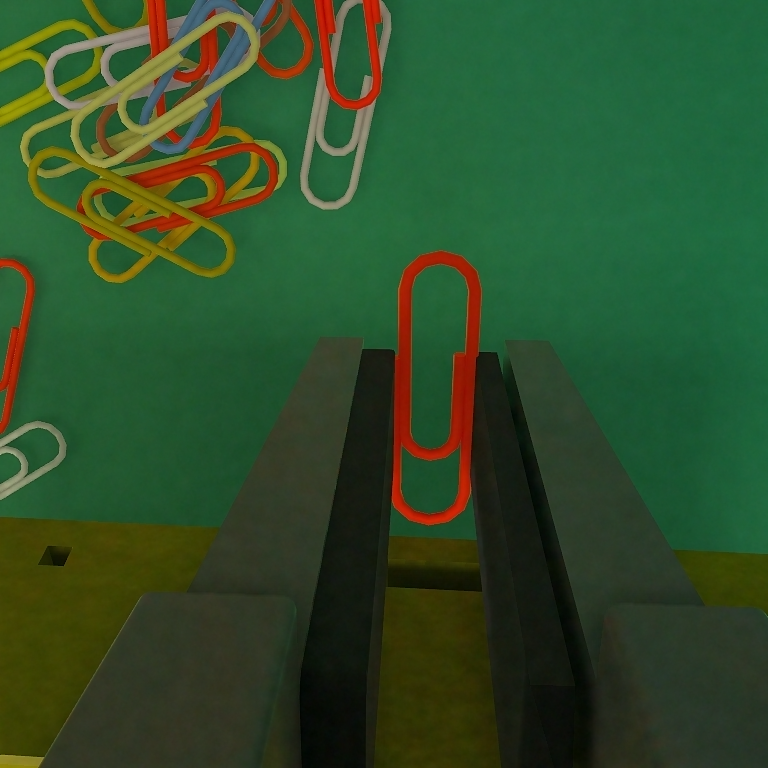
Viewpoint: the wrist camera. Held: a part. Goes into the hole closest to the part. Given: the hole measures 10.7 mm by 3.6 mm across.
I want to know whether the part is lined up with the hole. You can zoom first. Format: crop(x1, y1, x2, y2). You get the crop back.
crop(210, 130, 680, 600)
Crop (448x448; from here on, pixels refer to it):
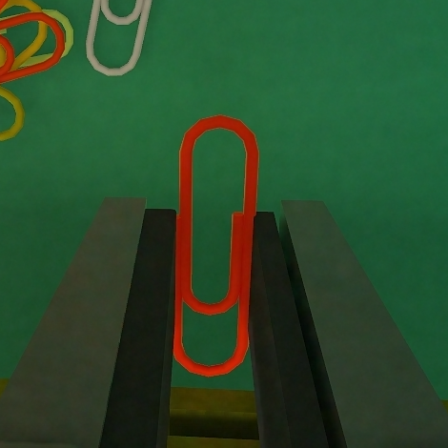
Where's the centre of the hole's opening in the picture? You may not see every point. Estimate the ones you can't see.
(217, 424)
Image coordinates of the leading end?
(208, 376)
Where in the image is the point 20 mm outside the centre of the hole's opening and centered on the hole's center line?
(226, 266)
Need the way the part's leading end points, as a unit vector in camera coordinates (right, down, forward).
[0.00, 0.92, 0.40]
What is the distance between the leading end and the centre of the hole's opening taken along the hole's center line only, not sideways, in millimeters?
2.8
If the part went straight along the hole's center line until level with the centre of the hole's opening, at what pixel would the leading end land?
(207, 395)
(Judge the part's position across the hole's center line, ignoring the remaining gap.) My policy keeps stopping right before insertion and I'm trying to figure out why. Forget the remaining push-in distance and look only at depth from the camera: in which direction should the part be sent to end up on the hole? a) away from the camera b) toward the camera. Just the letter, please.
b
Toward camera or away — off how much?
3.9 mm away from the camera.
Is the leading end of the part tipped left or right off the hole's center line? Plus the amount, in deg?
1 deg right
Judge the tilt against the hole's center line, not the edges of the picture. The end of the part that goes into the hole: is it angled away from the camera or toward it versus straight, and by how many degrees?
Toward the camera, 12°
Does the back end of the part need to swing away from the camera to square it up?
No
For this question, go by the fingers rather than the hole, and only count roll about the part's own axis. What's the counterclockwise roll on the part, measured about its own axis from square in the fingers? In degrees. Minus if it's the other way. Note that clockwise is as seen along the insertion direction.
-1
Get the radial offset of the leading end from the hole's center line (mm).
4.1
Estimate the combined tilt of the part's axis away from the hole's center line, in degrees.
12
